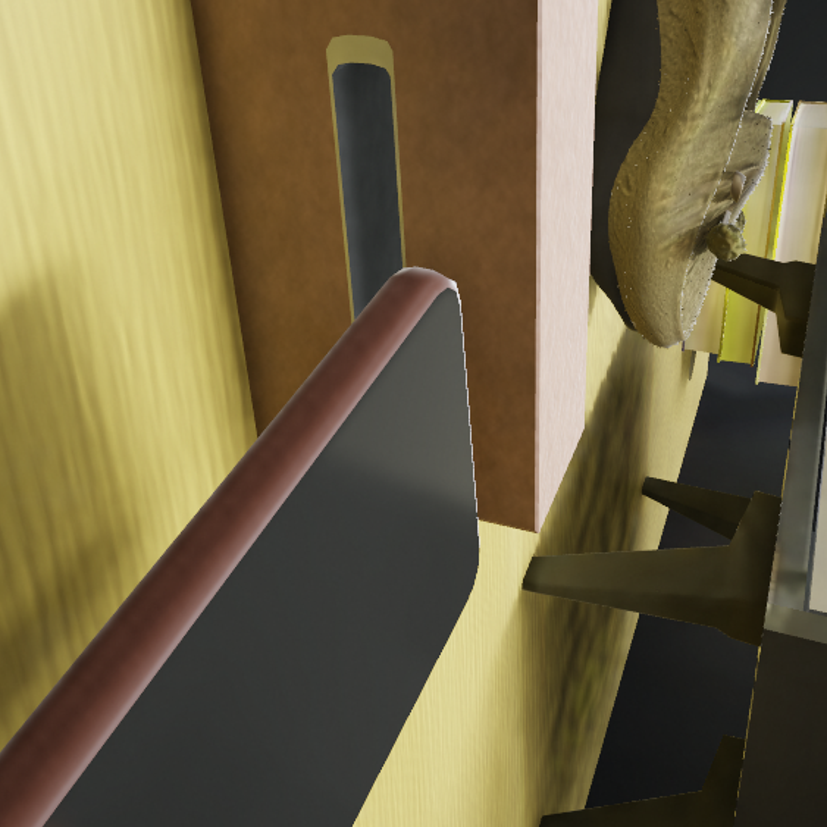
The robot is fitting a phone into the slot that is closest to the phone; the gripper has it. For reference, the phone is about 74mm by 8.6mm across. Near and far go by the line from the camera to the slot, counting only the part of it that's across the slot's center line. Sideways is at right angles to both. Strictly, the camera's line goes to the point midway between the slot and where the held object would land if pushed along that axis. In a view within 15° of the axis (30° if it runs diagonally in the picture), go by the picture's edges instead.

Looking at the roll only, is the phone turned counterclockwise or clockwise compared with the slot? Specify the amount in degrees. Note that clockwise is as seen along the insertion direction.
Clockwise, 1 degree

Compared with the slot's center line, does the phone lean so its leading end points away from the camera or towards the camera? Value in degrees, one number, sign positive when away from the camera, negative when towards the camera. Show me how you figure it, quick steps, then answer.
If it were straight, the phone would be seen about 41° from end-on
It's seen about 50° from end-on
Its tail end leans 50 - 41 = 9° away from the camera, so its leading end points towards the camera
So: -9

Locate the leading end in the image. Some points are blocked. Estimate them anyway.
(453, 425)

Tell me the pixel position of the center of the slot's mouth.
(374, 254)

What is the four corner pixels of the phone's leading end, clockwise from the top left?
(415, 263), (462, 273), (484, 558), (446, 546)

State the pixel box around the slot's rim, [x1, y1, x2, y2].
[333, 62, 411, 415]

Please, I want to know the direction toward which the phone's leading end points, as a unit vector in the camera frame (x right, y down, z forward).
[0.42, -0.56, 0.72]

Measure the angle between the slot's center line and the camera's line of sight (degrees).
37 degrees

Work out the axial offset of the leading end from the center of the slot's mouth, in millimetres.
30.8 mm

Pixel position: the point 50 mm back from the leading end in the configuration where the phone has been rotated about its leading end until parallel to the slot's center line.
(321, 640)

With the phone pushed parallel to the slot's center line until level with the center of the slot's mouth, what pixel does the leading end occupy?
(508, 336)

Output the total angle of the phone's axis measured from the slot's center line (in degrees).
8 degrees
